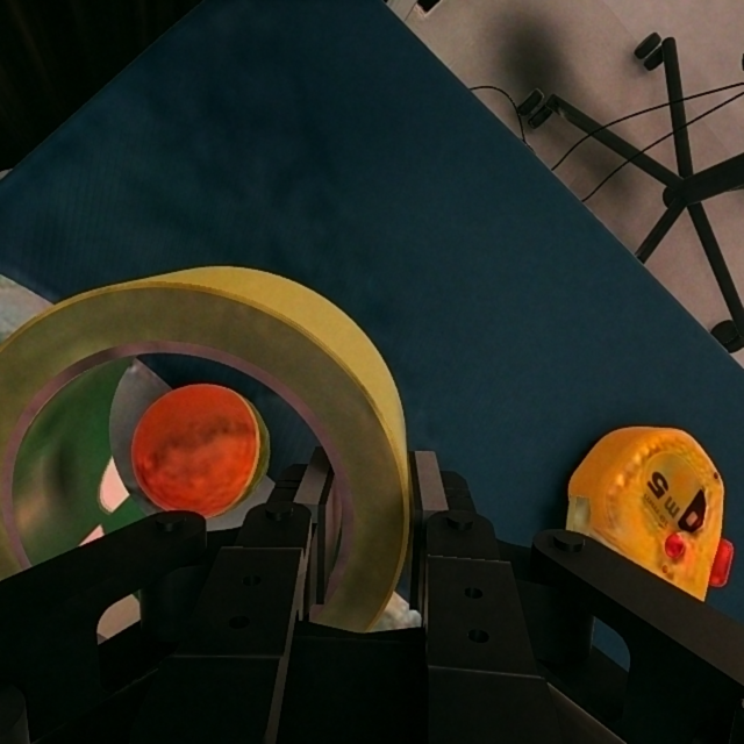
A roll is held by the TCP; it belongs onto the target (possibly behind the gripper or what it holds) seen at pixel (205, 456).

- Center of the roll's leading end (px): x=231, y=442
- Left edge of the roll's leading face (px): x=60, y=425
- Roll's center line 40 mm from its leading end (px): x=187, y=501
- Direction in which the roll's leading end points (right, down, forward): [0.04, -0.23, 0.97]
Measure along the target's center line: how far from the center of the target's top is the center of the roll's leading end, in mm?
Can't tell exactly from nearly end-on: probably 6 to 29 mm. A side view would settle it.
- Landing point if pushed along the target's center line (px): x=225, y=437
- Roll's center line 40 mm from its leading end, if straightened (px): x=247, y=453
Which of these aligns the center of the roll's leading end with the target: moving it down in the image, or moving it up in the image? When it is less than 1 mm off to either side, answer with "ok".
Down
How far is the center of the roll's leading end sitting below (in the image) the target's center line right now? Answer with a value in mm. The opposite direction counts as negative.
-5.9
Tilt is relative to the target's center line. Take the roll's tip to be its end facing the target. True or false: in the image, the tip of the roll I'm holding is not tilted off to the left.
True
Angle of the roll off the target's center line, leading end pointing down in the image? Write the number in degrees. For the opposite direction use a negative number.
-16
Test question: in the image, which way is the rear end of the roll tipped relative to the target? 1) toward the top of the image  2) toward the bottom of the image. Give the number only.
2
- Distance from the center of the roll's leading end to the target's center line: 8.8 mm
